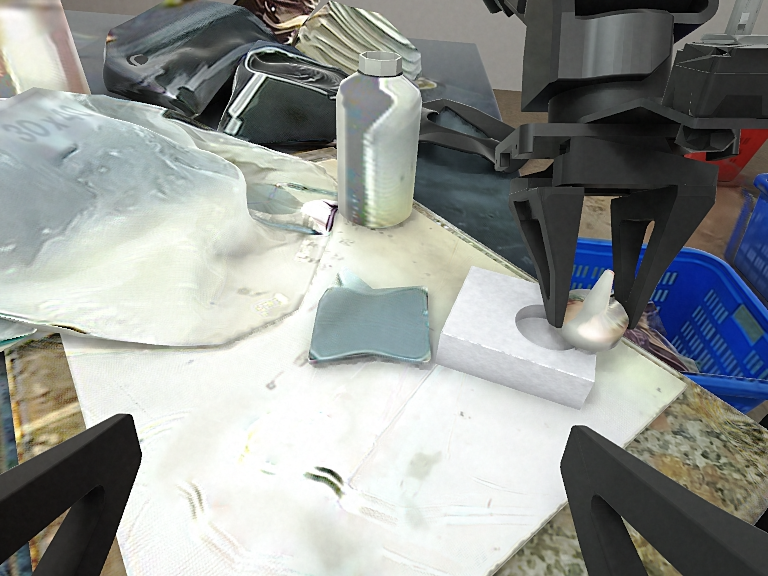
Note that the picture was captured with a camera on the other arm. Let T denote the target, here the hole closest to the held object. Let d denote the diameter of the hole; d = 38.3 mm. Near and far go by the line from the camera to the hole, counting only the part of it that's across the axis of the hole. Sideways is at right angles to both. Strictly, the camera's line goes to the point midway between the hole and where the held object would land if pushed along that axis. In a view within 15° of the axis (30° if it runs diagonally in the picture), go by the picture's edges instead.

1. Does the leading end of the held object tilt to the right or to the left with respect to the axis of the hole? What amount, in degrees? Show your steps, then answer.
Leading end at (585, 327)
30 mm back along its center line: (602, 288)
If it were straight, that would be at (604, 286)
The difference has a component of 1.2 px to the left
At about 2.08 px/mm, that's 1.2 / 2.08 = 0.6 mm
Its tail end leans asin(0.6 / 30) = 1° that way, so its leading end points to the right
So: right, 1°

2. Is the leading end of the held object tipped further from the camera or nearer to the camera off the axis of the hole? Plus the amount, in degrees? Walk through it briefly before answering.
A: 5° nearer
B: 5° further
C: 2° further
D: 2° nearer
If it were straight, the held object would be seen about 53° from end-on
It's seen about 48° from end-on
Its tail end leans 53 - 48 = 5° nearer to the camera, so its leading end points further from the camera
So: B

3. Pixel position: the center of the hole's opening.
(548, 326)

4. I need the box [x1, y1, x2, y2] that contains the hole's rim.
[515, 304, 582, 350]

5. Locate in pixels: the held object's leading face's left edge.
(553, 315)

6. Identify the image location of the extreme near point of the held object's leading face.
(577, 348)

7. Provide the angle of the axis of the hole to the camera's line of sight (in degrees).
51°

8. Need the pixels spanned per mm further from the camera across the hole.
1.1

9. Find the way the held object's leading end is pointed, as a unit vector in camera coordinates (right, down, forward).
[0.00, 0.74, 0.67]

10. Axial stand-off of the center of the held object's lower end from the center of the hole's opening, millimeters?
3.9 mm

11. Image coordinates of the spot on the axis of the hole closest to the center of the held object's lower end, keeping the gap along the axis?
(550, 321)

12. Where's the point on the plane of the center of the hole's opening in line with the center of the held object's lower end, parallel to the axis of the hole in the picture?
(583, 332)
